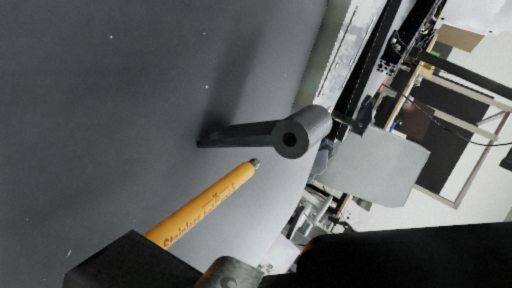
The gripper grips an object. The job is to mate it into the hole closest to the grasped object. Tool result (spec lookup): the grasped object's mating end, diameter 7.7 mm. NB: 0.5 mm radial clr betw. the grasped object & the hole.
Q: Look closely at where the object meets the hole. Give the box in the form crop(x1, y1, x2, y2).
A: crop(230, 110, 340, 220)
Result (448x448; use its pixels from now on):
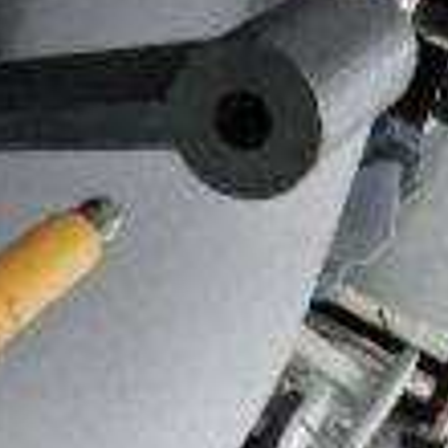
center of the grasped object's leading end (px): (105, 213)
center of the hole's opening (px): (242, 121)
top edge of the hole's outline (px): (243, 90)
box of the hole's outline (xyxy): [213, 90, 272, 151]
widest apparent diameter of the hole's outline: 63 px
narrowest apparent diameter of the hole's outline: 56 px
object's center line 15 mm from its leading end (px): (59, 250)
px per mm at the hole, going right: 6.8
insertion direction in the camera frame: [0.46, -0.28, 0.84]
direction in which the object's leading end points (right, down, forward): [0.36, -0.24, 0.90]
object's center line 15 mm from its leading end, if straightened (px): (46, 255)
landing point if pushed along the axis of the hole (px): (197, 149)

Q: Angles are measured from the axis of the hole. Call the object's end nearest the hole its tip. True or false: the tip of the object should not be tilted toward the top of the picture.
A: False

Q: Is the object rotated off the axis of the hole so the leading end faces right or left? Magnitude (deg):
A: 6.3 deg left

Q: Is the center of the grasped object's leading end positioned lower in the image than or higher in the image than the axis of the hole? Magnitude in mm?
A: 5 mm lower

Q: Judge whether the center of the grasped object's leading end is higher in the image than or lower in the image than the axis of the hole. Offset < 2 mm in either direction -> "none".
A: lower
